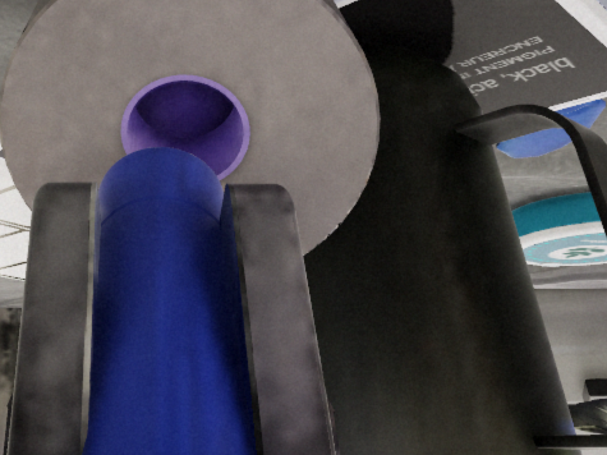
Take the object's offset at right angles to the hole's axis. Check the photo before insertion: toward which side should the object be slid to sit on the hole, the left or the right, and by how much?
The right, 3.6 mm
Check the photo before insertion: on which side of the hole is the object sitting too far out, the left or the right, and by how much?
The left, 3.6 mm
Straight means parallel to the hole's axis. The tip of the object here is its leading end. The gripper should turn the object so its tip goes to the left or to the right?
So the tip goes to the right.
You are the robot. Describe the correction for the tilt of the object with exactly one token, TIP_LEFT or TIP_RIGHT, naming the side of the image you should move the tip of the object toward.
TIP_RIGHT
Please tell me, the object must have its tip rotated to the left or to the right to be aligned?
To the right.
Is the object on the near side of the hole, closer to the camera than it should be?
Yes
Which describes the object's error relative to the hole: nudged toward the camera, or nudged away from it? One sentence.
It's nudged toward the camera.
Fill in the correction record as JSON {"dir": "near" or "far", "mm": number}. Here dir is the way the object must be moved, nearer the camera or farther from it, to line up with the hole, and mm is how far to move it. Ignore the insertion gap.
{"dir": "far", "mm": 4.7}
